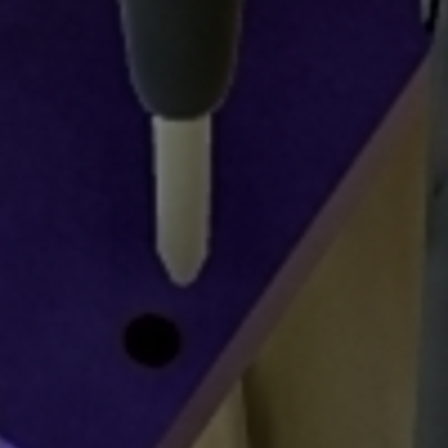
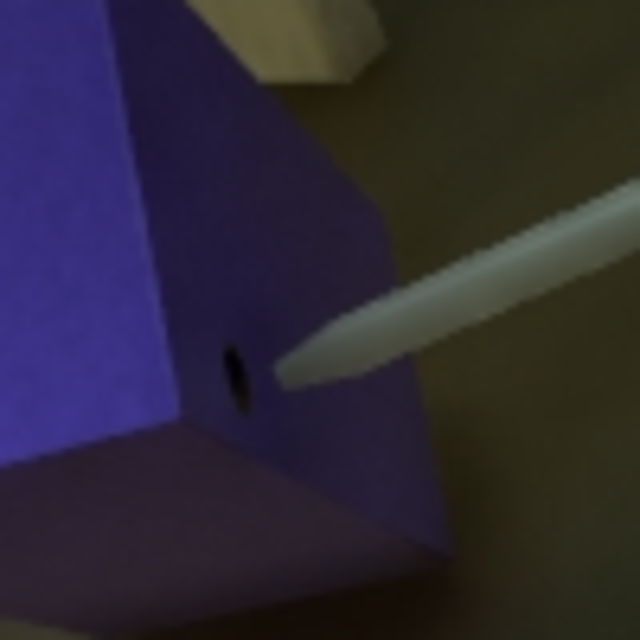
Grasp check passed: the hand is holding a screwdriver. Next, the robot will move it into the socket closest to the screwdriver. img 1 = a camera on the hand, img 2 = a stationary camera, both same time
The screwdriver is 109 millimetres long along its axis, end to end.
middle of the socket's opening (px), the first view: [152, 340]
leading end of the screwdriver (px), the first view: [183, 274]
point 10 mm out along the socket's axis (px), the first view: [169, 293]
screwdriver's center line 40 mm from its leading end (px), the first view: [181, 46]
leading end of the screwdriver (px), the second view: [281, 376]
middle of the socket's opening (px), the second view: [238, 379]
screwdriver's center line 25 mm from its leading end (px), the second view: [574, 243]
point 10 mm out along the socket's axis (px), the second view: [361, 346]
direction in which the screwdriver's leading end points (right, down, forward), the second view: [-0.78, 0.35, 0.51]
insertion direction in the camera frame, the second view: [-0.87, 0.22, 0.44]
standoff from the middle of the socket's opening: 2 mm
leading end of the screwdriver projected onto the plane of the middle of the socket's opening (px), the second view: [261, 382]
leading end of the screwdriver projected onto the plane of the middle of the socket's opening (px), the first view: [180, 282]
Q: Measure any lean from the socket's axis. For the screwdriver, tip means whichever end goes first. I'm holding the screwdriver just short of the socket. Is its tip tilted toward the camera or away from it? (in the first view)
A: Away from the camera.
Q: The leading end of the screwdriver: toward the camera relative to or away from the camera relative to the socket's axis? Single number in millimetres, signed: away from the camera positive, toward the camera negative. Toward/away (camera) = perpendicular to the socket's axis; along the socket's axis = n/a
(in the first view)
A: 7
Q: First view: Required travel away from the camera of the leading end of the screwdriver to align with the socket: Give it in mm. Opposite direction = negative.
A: -7
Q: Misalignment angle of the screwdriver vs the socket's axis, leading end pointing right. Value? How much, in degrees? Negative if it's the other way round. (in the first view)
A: 9
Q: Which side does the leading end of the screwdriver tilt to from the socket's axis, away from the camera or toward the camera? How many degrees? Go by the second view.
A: away, 5°
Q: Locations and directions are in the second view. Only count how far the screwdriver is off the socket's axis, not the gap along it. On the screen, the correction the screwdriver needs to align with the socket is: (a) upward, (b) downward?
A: (a) upward
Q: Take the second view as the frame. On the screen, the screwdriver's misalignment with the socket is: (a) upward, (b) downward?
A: (b) downward
